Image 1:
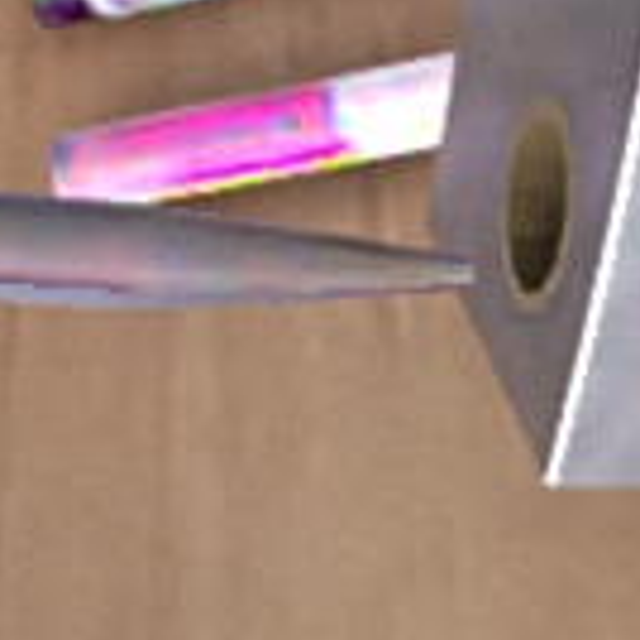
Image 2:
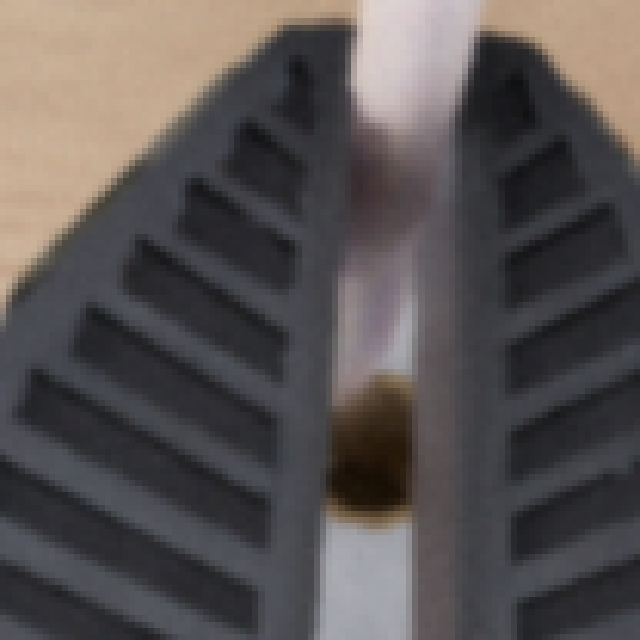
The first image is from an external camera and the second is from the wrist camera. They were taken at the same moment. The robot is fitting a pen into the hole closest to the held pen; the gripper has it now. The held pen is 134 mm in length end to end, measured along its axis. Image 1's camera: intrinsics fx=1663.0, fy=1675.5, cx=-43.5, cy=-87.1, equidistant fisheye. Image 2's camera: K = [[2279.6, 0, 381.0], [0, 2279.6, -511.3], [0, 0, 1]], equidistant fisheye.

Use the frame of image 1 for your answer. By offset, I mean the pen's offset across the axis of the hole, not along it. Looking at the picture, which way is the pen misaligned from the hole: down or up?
Down
